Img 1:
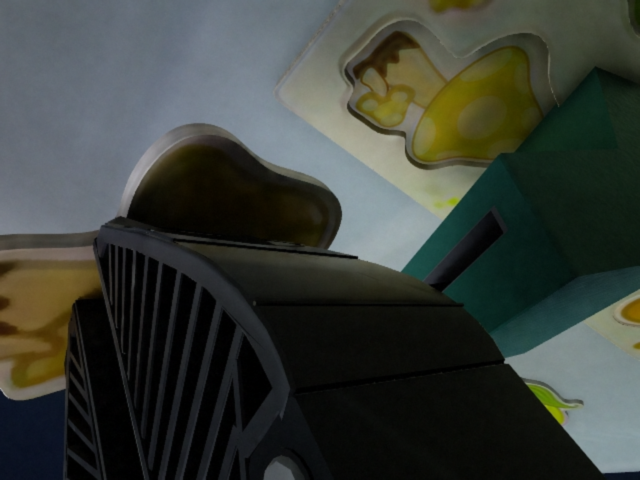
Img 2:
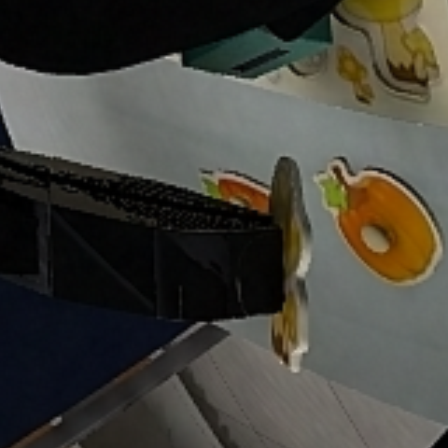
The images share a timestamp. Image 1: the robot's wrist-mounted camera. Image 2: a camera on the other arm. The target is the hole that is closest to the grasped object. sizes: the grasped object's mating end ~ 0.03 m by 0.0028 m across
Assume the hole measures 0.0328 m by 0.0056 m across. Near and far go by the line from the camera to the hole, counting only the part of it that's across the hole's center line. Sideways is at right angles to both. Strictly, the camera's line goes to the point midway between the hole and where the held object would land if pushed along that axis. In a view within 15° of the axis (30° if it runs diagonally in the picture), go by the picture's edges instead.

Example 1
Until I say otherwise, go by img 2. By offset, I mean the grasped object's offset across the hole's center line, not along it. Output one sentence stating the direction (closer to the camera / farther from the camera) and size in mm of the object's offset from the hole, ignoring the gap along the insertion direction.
The object is 13 mm farther from the camera.
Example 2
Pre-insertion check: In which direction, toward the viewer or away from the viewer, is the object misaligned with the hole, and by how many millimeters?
Away from the viewer, 13 mm
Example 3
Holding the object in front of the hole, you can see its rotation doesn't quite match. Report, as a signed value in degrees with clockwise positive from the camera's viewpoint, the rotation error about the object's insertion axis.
-12.4 degrees
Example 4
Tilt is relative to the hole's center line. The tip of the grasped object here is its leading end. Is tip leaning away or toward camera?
away
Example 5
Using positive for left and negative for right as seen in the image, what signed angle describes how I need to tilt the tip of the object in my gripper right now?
8.0°
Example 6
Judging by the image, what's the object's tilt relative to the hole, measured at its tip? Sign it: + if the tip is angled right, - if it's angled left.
8.0°
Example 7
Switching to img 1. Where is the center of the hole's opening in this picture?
(455, 263)
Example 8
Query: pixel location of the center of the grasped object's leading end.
(338, 214)
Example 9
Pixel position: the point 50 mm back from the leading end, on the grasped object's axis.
(67, 319)
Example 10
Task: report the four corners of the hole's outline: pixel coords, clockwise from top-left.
(490, 209), (503, 233), (427, 305), (418, 285)
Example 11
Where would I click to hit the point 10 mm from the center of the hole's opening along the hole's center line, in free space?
(417, 268)
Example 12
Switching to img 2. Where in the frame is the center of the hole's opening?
(259, 60)
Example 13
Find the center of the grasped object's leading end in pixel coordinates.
(283, 158)
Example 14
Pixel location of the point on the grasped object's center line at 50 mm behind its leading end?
(290, 313)
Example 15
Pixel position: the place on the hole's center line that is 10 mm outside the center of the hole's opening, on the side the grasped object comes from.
(262, 92)
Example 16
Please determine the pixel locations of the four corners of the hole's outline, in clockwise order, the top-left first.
(230, 69), (276, 48), (291, 51), (244, 72)
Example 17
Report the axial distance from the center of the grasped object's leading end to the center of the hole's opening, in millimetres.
28 mm
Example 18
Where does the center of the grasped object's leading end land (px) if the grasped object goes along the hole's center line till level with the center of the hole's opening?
(273, 71)
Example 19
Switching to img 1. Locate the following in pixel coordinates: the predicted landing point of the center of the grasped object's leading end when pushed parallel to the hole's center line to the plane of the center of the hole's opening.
(456, 204)
